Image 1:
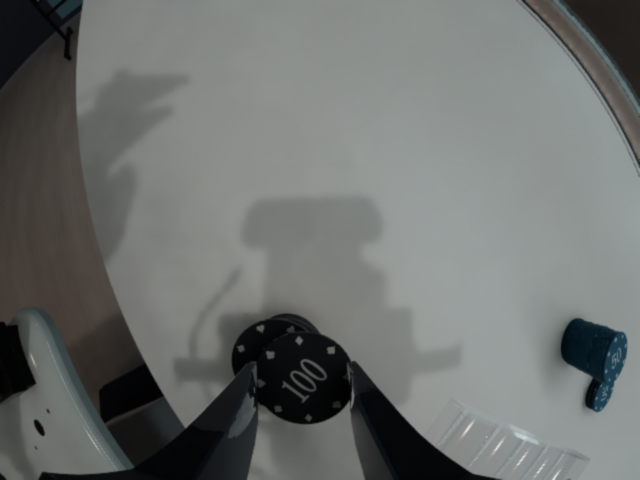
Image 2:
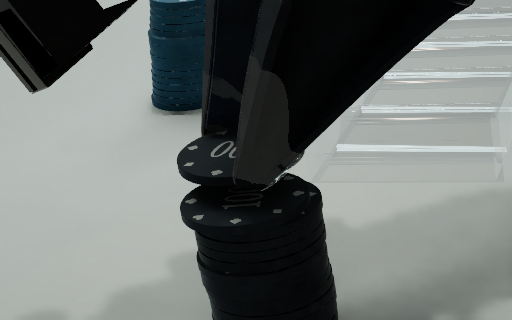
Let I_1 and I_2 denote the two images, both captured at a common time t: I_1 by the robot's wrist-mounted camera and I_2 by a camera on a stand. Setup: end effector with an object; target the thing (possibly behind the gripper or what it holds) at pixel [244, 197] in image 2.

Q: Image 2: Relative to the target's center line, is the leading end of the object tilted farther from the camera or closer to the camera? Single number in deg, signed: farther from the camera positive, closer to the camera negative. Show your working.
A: If it were straight, the object would be seen about 68° from end-on
It's seen about 67° from end-on
Its back end leans 68 - 67 = 1° closer to the camera, so its leading end points farther from the camera
So: 1

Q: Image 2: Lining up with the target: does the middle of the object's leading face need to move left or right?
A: left

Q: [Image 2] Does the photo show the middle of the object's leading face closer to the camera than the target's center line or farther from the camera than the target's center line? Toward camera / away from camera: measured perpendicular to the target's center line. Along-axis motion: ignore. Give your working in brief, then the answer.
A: Image 2: leading end at (241, 158), target at (244, 197)
Image 1: leading end at (304, 378), target at (276, 364)
Let g be the gap along the axis, d the offset away from image 2's camera, and s the offset to the right in image 2
s ≈ 1.1 mm
In image 2 it looks 11.5 mm out along the axis: 0.92 g + 0.4 d = 11.5
In image 1 it looks 11.9 mm across the axis (right is positive): 0.97 d + 0.23 s = 11.9
Solving: g = 7.3 mm, d = 12.0 mm
So: farther
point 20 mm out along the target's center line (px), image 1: (268, 381)
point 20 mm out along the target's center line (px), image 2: (233, 134)
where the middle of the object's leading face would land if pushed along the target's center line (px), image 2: (245, 180)
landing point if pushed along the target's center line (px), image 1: (304, 372)
